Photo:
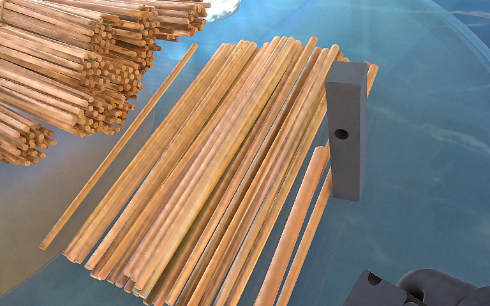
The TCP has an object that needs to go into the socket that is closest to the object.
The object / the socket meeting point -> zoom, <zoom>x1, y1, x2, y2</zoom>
<zoom>280, 120, 380, 220</zoom>
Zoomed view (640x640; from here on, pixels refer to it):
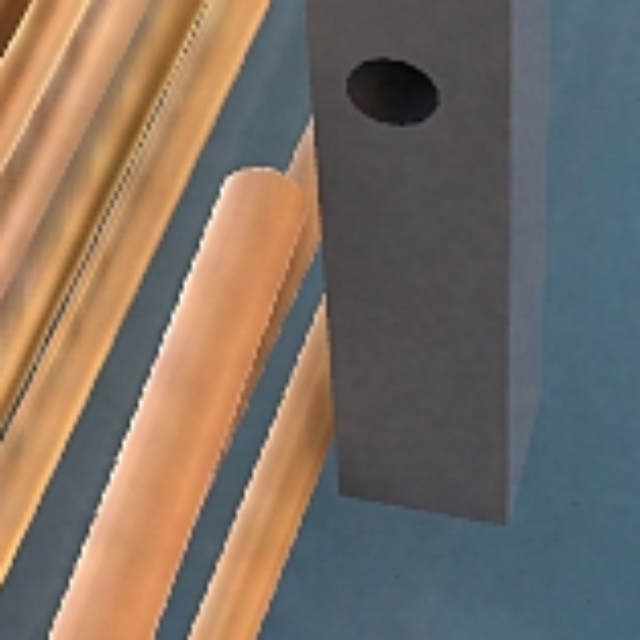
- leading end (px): (266, 194)
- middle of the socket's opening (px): (392, 92)
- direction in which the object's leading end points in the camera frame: [0.38, -0.71, 0.59]
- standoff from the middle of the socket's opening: 13.4 mm
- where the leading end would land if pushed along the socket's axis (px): (306, 83)
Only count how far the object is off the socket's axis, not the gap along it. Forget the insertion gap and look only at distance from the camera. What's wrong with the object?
Too far from the camera.
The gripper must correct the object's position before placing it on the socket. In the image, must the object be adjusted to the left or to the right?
To the right
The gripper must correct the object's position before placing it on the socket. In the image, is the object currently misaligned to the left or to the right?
To the left
